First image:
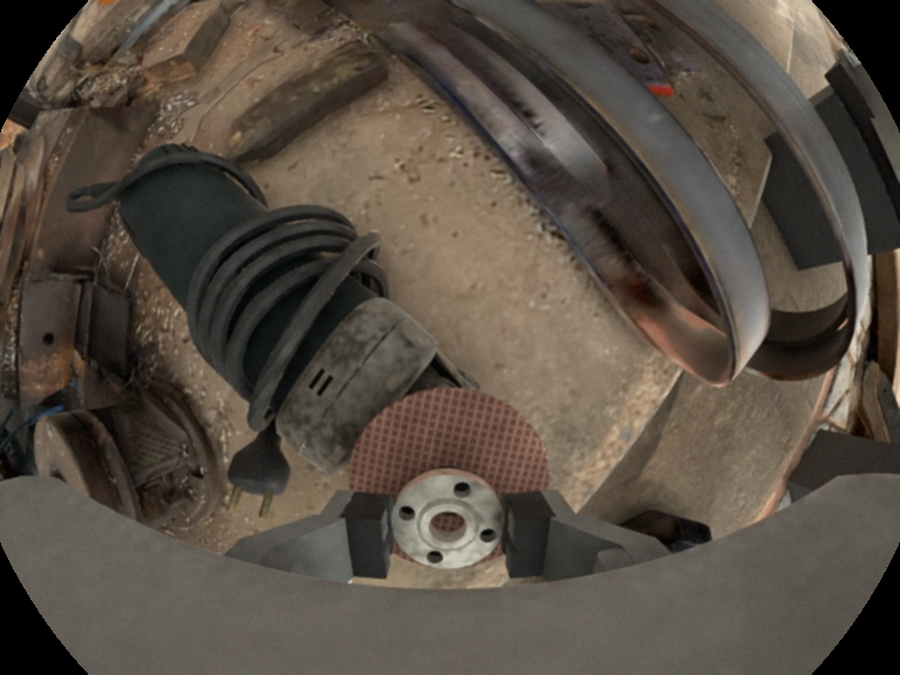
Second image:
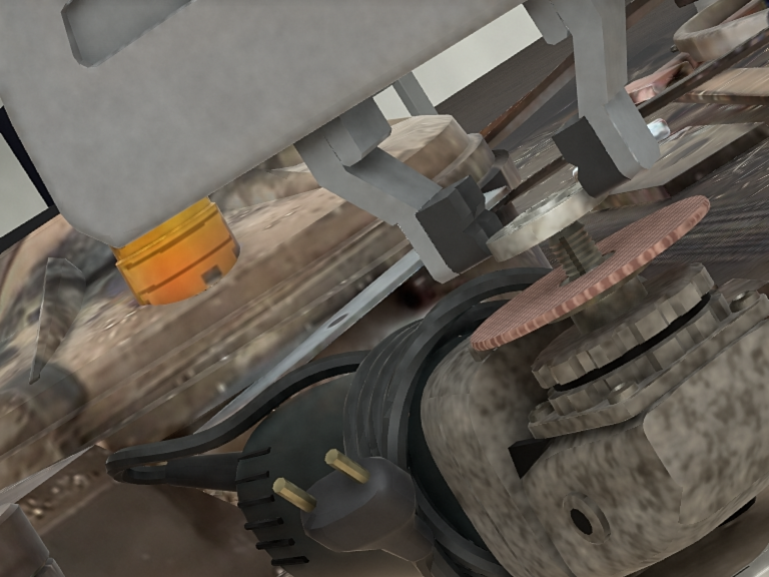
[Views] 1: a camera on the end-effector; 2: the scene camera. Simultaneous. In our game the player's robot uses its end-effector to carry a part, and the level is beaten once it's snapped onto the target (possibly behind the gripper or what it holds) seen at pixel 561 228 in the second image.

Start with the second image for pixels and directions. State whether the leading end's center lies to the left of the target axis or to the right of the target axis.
left
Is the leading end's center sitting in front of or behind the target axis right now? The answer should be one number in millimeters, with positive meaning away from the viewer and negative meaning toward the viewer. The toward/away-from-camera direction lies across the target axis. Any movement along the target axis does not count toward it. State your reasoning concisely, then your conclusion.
The second image: leading end at (552, 227), target at (561, 228)
The first image: leading end at (447, 517), target at (449, 504)
Let g be the gap along the axis, d the offset away from the second image's camera, and s the offset to the right in the second image
s ≈ -1.6 mm
In the second image it looks 1.3 mm out along the axis: 0.99 g + 0.1 d = 1.3
In the first image it looks 3.6 mm out along the axis: 0.45 g - 0.82 d - 0.34 s = 3.6
Solving: g = 1.6 mm, d = -2.8 mm
Answer: -2.8
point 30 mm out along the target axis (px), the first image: (449, 568)
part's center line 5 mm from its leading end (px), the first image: (447, 525)
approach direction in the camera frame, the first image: [-0.01, 0.02, 1.00]
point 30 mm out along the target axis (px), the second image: (493, 117)
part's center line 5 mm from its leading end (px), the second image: (541, 209)
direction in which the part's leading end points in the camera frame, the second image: [0.53, 0.85, 0.08]
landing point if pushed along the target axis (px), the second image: (556, 233)
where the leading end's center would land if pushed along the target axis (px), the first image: (447, 514)
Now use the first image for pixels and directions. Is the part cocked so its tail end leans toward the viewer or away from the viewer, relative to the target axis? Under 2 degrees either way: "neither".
neither
